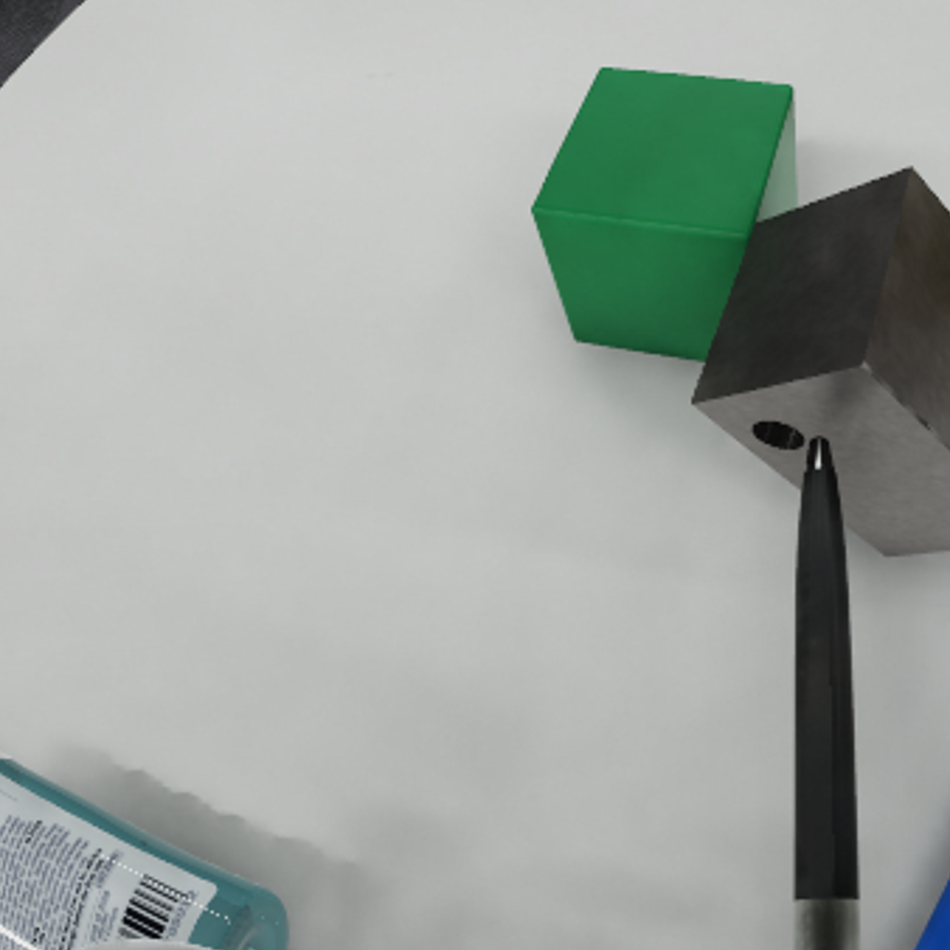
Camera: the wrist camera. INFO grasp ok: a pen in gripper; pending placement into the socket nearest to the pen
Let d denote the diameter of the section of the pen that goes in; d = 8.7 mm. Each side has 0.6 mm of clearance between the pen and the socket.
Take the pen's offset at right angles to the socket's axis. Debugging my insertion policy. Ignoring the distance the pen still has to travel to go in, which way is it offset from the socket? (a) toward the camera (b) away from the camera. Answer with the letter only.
a
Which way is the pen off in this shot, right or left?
It's off to the right.
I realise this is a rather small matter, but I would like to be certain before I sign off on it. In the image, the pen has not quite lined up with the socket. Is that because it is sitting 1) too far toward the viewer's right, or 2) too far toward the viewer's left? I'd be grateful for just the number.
1
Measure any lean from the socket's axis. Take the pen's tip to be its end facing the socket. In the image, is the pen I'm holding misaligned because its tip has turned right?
No
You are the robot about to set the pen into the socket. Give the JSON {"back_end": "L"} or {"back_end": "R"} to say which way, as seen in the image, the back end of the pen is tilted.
{"back_end": "R"}
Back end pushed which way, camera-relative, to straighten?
Away from the camera.
